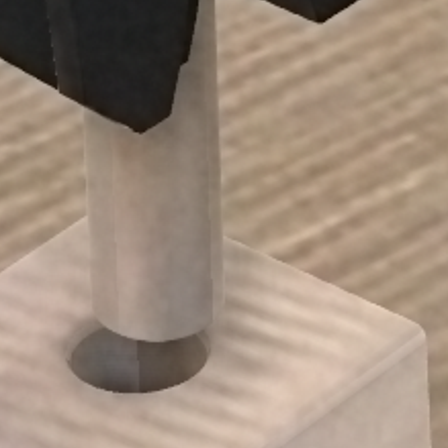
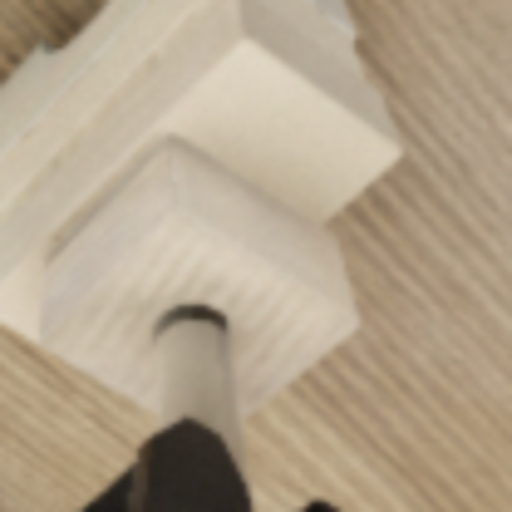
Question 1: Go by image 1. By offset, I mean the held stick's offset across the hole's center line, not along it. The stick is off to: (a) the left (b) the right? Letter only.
b
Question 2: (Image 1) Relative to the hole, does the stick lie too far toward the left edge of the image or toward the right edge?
It lies too far toward the right edge.
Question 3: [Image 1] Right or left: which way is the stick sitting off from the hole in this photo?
right
